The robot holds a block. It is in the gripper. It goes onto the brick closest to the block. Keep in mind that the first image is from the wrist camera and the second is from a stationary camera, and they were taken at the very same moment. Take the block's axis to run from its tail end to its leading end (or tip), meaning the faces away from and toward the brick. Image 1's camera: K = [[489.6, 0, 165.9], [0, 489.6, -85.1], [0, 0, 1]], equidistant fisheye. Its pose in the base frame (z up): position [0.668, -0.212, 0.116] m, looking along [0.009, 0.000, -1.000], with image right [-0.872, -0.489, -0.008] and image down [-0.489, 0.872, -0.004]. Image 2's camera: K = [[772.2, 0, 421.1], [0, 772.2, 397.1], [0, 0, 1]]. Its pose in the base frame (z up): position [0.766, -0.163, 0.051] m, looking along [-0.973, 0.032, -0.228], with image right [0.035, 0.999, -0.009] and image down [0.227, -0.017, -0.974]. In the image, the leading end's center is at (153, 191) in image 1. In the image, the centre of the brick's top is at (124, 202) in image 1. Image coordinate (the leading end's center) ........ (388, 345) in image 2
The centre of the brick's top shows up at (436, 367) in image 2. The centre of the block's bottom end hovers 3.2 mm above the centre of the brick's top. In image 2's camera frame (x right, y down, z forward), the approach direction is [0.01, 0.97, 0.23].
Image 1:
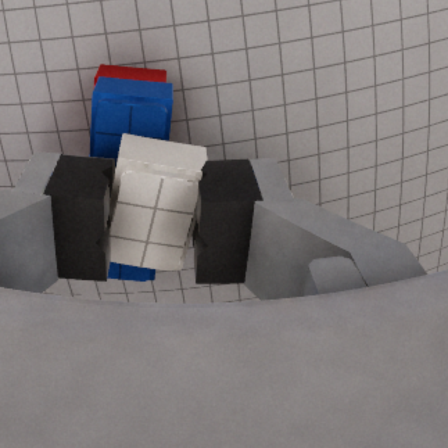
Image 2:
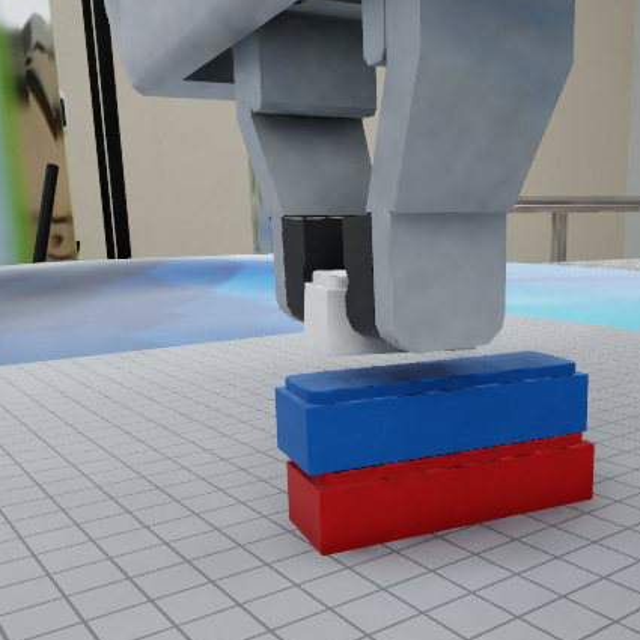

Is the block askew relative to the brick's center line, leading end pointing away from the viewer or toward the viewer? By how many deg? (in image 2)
toward, 0.8°
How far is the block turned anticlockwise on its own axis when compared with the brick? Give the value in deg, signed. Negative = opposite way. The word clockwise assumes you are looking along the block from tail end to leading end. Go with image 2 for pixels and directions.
-6.2
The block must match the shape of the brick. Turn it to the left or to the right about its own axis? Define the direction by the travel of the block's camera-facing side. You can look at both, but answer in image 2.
right
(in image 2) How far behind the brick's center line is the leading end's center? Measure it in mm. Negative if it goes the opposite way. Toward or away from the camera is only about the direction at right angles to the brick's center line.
3
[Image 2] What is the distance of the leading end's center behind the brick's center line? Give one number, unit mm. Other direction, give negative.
3
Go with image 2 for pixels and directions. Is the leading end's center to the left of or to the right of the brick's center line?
left
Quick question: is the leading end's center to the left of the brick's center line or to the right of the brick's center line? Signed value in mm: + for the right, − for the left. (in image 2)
-7
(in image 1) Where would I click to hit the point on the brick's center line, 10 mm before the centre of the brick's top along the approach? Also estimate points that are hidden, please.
(120, 230)
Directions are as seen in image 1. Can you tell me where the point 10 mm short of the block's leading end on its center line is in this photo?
(151, 220)
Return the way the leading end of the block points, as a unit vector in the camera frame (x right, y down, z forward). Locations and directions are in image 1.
[0.00, -0.02, 1.00]
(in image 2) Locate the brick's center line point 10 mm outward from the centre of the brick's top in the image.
(435, 303)
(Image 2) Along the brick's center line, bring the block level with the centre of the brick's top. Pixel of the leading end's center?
(388, 365)
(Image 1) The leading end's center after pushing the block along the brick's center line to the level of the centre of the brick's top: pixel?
(153, 183)
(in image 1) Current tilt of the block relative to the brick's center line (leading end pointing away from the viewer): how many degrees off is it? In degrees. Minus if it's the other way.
-1.3
